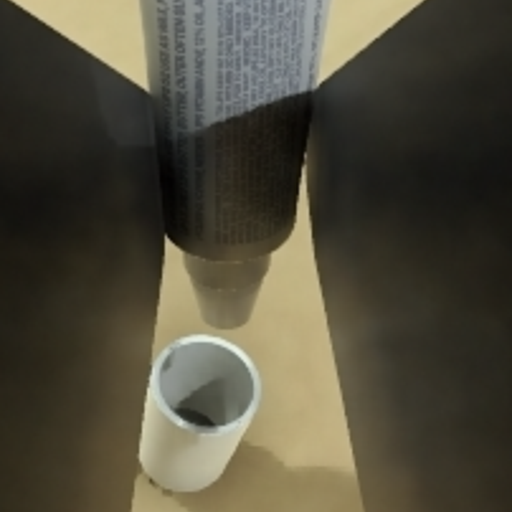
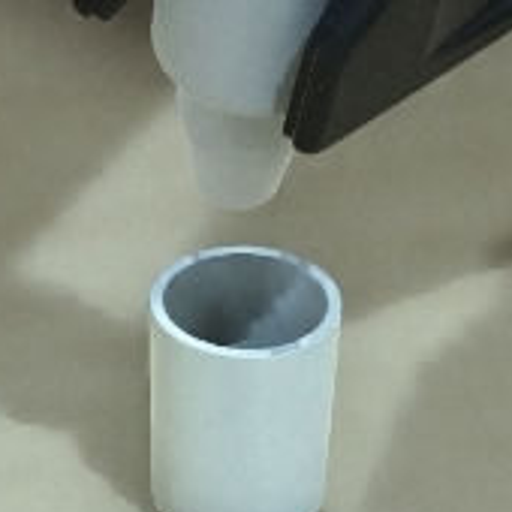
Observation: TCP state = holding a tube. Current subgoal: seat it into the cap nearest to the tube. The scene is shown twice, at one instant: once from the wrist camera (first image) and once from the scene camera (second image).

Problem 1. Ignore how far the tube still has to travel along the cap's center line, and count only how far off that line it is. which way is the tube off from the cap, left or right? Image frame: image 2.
left
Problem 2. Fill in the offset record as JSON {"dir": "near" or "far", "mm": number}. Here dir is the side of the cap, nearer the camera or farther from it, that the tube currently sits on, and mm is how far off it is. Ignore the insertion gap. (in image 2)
{"dir": "near", "mm": 2}
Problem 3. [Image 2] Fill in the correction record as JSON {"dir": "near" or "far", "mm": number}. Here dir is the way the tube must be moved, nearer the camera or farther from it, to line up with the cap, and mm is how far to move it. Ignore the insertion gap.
{"dir": "far", "mm": 2}
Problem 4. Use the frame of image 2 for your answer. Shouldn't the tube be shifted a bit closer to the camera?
No
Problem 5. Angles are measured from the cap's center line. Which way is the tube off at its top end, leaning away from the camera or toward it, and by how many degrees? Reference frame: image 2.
Toward the camera, 13.4°
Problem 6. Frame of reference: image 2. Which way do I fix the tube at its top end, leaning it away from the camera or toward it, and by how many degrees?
Away from the camera, 13.4°
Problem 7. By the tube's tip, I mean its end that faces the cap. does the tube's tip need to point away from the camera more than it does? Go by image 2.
no
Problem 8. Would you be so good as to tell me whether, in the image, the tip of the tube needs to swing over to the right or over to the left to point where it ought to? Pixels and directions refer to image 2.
It needs to swing 4.3° over to the right.
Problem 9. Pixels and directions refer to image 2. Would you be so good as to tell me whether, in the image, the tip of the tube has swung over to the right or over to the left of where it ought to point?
It has swung 4.3° over to the left.
